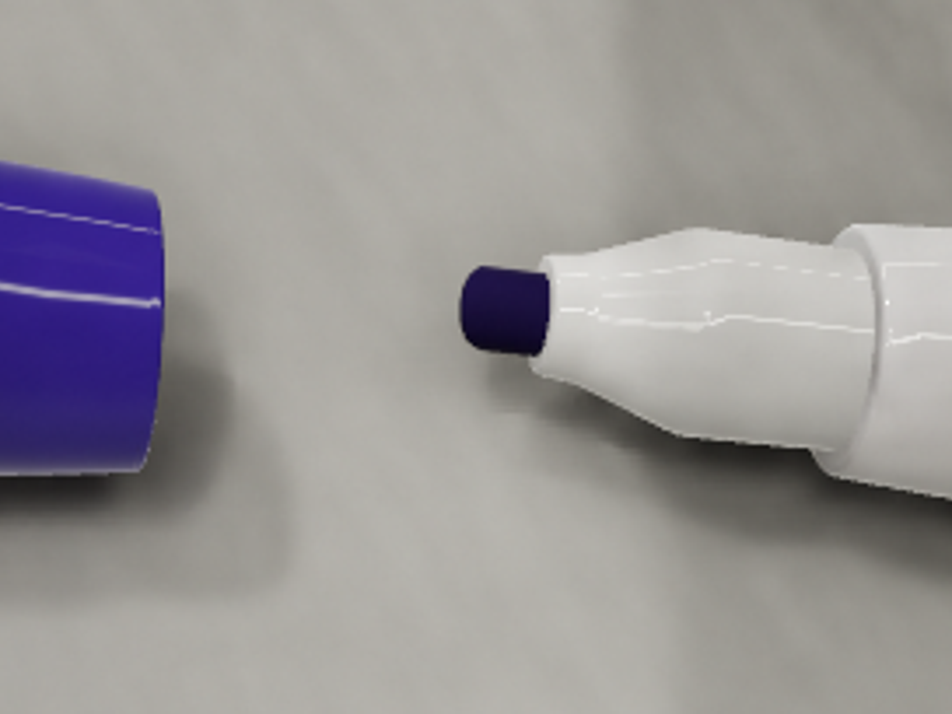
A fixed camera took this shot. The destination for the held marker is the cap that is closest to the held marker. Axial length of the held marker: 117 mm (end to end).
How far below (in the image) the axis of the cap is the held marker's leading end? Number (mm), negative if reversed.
-3
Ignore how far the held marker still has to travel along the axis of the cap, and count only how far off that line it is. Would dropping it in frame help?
Yes
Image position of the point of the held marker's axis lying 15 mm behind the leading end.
(731, 336)
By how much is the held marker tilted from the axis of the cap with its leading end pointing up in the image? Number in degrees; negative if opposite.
1
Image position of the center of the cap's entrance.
(146, 331)
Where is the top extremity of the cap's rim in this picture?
(152, 208)
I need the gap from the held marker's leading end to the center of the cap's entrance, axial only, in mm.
15
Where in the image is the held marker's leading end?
(454, 303)
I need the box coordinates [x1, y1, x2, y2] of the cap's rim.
[130, 209, 162, 452]
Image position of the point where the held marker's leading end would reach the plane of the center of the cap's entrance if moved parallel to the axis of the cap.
(144, 273)
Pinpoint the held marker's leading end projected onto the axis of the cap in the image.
(458, 358)
